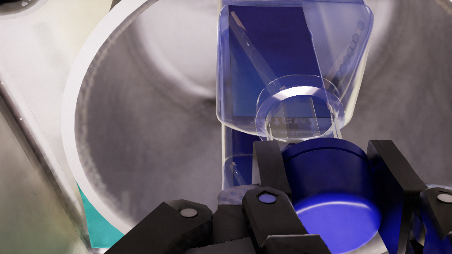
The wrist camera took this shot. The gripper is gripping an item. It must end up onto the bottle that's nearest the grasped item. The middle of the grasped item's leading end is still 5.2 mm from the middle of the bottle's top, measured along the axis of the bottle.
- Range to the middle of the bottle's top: 17.9 cm
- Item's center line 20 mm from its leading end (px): (328, 223)
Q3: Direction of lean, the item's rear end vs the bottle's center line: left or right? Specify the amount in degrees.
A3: Left, 1 degree
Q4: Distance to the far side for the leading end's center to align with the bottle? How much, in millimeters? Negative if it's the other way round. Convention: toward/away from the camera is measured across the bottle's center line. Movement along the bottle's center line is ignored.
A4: 0.0
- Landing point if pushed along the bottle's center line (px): (317, 161)
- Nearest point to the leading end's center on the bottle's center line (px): (310, 174)
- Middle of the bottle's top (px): (308, 163)
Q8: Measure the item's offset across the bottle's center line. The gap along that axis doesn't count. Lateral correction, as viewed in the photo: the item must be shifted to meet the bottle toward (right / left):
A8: Left
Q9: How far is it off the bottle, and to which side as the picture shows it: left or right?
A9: 3.1 mm to the right
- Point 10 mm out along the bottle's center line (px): (312, 185)
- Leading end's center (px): (319, 172)
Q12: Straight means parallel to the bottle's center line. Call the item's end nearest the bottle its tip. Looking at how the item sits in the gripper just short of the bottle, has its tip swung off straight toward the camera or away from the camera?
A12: Its tip has swung 2° toward the camera.
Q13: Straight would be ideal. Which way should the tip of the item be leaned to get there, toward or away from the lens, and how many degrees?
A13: Away from the lens, 2°
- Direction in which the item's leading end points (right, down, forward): [-0.01, -0.68, 0.73]
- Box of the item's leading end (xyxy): [270, 137, 369, 204]
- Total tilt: 2 degrees
